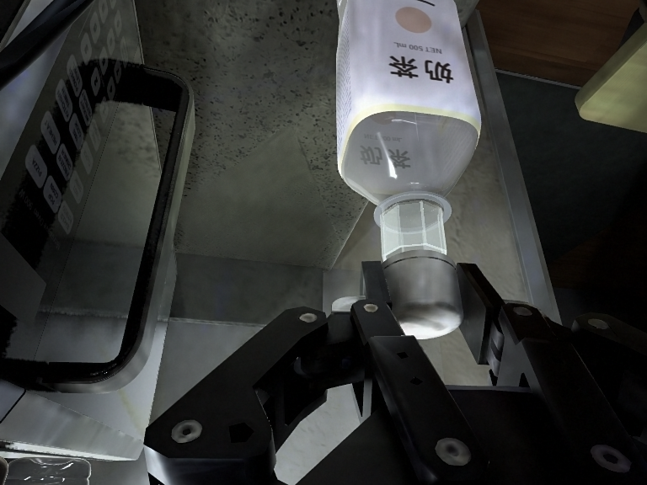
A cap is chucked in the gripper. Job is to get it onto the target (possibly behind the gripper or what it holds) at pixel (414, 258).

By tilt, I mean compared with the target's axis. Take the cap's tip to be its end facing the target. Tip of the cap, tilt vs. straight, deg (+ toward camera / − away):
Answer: -7°

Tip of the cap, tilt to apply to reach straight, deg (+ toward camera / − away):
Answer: 7°

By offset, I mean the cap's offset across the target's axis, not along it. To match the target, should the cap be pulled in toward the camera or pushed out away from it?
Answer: Pulled in

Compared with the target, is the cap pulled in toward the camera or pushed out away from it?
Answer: Pushed out
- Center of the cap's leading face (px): [416, 271]
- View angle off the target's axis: 64 deg
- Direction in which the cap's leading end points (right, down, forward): [0.04, -0.82, 0.58]
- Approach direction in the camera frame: [0.01, -0.88, 0.47]
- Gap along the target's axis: 0.0044 m
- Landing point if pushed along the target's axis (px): [415, 261]
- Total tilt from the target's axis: 7 deg
